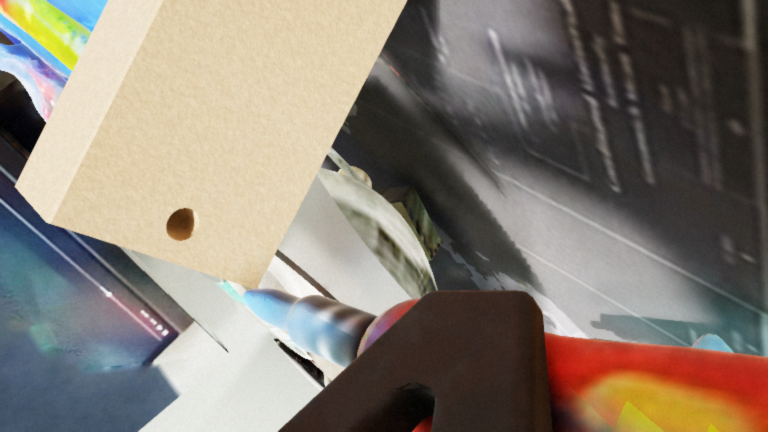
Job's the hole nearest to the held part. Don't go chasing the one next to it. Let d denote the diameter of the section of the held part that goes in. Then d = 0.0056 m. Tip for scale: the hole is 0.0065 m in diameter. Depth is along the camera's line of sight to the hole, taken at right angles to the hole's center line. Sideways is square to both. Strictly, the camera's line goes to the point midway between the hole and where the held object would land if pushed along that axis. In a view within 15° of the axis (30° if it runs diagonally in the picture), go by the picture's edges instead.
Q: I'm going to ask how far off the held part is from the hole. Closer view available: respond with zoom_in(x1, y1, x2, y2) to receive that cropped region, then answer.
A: zoom_in(140, 160, 410, 430)
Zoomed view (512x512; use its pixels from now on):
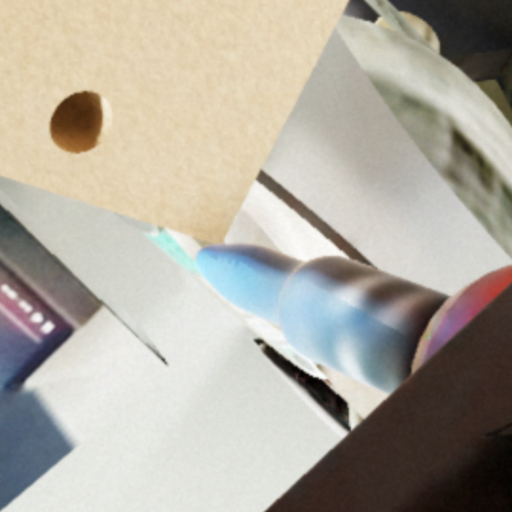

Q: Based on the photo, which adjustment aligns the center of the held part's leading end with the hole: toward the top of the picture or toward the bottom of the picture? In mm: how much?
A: 2.1 mm up

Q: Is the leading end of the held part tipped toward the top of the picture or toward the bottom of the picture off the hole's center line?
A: Down

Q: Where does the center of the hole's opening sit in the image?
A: (81, 122)

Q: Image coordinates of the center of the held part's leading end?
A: (202, 257)

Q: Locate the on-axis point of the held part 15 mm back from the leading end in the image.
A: (314, 302)

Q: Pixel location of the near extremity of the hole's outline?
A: (59, 103)

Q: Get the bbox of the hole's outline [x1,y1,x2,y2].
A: [49, 91, 112, 153]

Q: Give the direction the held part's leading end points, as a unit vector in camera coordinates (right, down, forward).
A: [-0.70, -0.17, 0.70]

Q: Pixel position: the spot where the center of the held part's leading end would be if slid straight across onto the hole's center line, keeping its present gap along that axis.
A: (209, 230)

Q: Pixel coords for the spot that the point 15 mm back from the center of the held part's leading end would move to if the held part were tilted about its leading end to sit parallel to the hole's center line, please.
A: (296, 338)

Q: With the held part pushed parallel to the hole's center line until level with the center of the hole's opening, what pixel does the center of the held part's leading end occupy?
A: (75, 146)
